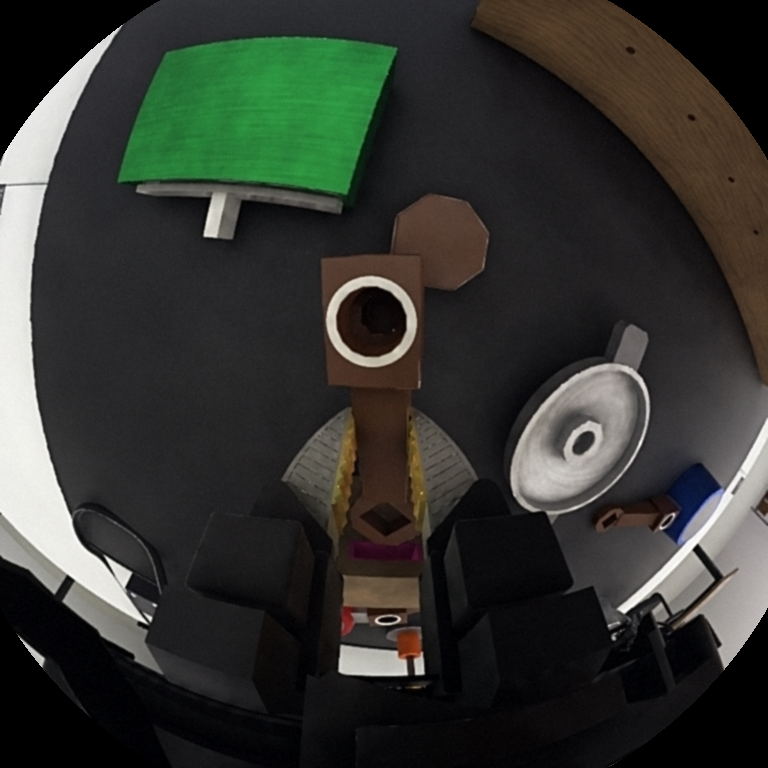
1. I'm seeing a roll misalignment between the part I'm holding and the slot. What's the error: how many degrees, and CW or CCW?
11° CW
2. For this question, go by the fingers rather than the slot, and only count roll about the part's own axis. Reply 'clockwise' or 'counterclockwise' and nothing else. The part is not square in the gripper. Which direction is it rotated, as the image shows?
clockwise
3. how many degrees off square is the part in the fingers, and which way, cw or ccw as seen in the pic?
9° cw
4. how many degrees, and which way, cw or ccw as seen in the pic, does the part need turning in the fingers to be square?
9° ccw
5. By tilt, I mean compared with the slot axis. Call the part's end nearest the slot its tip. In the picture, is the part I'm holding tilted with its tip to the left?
No
